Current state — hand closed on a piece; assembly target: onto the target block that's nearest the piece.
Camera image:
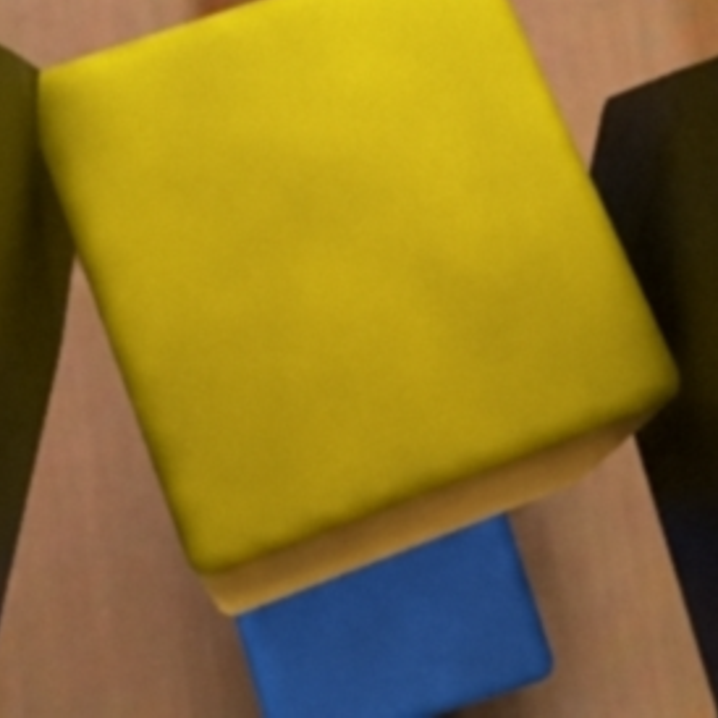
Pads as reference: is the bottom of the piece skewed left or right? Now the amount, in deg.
1° right
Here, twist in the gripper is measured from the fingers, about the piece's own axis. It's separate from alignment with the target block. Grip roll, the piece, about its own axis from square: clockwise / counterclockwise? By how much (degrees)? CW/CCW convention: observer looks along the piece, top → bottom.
21° counterclockwise
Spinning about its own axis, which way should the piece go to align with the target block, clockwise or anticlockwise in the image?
It should go clockwise.
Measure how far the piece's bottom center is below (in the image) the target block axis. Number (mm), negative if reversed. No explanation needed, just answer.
-0.2
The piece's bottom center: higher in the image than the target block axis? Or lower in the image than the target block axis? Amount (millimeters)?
0.2 mm higher
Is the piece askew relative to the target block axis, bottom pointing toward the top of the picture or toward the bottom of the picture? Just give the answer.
Down
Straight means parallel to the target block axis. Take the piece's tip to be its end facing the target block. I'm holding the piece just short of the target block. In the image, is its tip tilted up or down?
Down
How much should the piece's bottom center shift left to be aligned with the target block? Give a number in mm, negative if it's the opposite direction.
0.1
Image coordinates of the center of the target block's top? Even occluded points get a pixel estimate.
(327, 414)
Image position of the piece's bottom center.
(334, 358)
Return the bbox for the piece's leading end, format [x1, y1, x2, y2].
[85, 120, 589, 622]
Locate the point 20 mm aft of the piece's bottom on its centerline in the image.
(341, 284)
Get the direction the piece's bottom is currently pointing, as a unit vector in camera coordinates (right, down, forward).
[-0.04, 0.26, 0.96]
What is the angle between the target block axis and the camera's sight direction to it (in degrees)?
7
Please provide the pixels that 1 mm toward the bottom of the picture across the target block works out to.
9.6
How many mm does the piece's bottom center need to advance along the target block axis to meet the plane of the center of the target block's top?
Can't tell exactly when looking along the axis: probably 21 to 37 mm. A side view would settle it.
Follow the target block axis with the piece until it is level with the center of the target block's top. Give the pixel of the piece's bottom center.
(328, 412)
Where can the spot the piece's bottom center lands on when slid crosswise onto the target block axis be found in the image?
(332, 361)
